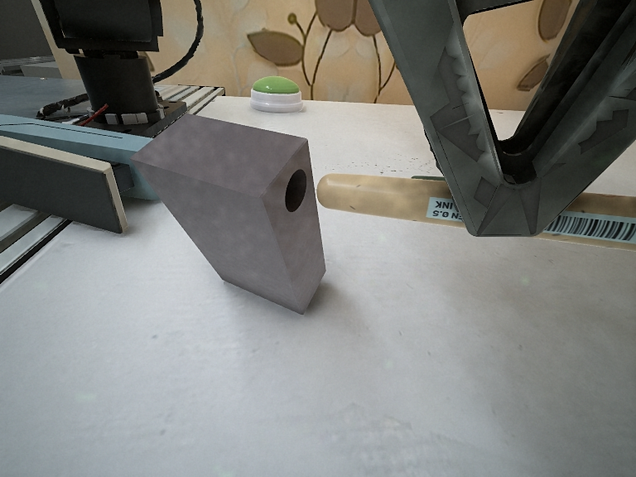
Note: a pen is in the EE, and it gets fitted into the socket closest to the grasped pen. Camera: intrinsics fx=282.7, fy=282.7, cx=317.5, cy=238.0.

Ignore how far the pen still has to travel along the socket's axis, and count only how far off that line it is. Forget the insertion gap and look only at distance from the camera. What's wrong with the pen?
Too far from the camera.

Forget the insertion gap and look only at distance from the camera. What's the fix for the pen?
Move it toward the camera.

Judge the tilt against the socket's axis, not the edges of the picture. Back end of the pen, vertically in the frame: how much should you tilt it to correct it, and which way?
9°, down

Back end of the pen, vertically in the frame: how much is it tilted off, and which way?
9°, up

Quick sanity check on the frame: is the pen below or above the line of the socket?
Above

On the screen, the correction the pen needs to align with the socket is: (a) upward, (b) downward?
(b) downward

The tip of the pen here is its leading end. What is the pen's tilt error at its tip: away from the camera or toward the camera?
The tip is off by 6° toward the camera.

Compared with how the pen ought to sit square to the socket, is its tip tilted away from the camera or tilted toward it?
Toward it

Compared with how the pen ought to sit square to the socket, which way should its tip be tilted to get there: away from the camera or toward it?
Away from the camera
